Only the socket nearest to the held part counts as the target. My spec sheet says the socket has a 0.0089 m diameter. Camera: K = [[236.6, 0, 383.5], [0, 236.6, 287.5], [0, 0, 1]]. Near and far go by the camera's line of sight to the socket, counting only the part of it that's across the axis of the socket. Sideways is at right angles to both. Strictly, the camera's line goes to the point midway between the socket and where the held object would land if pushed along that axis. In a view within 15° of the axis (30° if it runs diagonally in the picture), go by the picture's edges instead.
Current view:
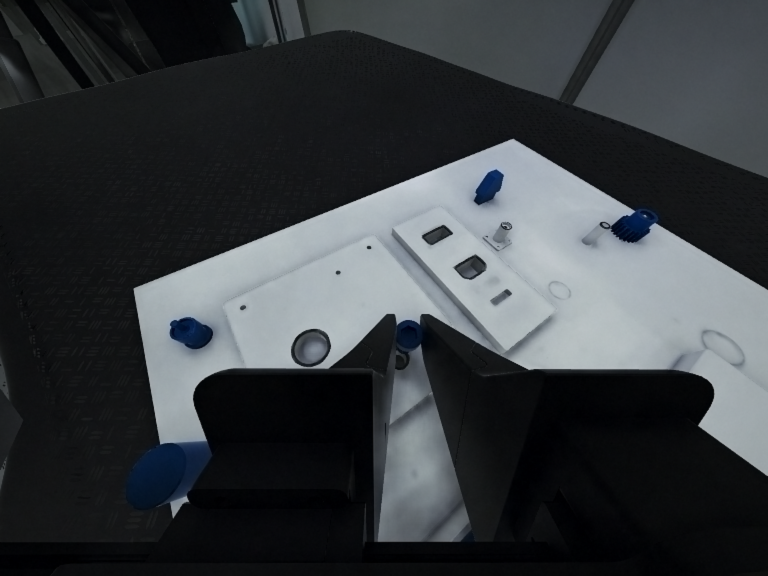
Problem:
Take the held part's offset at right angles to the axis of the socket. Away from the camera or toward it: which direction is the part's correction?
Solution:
Toward the camera.
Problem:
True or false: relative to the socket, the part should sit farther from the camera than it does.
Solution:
False
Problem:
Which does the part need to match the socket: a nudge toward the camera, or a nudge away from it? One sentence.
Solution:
It needs a nudge toward the camera.
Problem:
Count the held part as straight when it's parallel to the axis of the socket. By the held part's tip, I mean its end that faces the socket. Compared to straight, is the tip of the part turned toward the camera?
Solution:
No
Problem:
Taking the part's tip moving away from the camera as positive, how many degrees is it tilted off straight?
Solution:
6°
